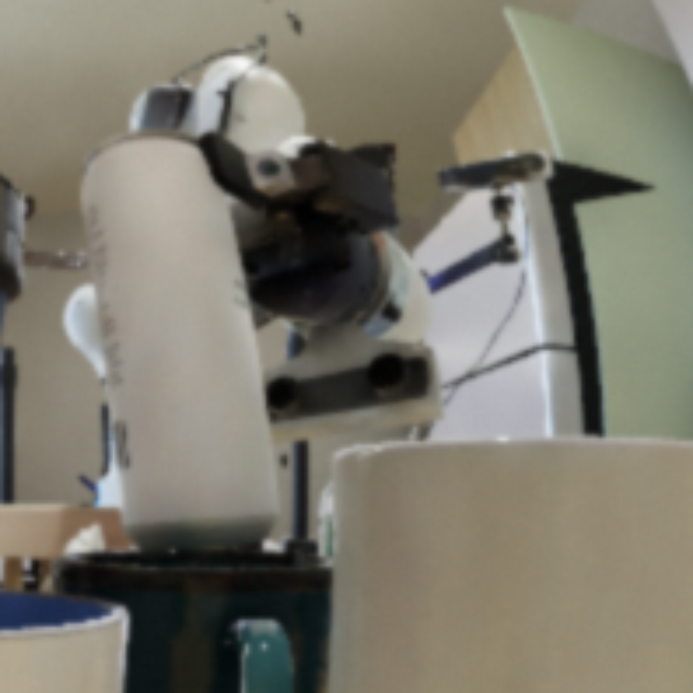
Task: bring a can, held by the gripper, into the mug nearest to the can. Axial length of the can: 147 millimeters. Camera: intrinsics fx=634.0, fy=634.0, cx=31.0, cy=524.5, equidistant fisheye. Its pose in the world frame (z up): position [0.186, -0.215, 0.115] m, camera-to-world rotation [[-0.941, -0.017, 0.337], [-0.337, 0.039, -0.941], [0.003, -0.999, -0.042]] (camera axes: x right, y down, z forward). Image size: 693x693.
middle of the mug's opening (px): [201, 558]

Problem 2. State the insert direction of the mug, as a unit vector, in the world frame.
[0.00, 0.00, -1.00]
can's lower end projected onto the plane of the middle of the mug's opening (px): [203, 558]

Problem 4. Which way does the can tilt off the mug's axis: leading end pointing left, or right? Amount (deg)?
right, 5°

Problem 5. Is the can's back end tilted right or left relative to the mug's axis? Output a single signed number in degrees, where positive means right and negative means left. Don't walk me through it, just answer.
-5

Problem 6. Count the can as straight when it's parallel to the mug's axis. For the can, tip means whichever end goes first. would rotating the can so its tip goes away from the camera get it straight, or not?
yes
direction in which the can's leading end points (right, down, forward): [0.08, 1.00, -0.02]
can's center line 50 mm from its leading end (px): [190, 402]

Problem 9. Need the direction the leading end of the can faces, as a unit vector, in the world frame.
[-0.10, 0.03, -0.99]
